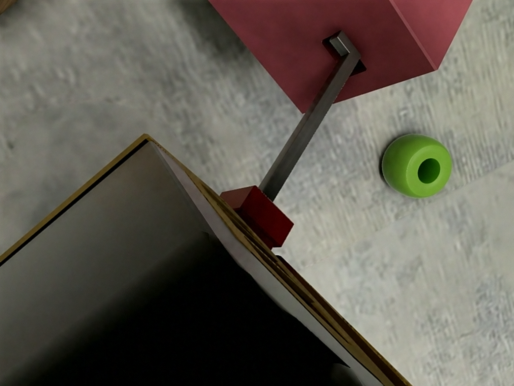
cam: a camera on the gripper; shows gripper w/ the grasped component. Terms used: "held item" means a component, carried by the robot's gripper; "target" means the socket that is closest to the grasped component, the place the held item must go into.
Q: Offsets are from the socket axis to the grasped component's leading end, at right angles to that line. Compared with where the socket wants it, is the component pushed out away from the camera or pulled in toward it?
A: Pulled in
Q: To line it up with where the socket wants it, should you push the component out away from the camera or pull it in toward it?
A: Push out
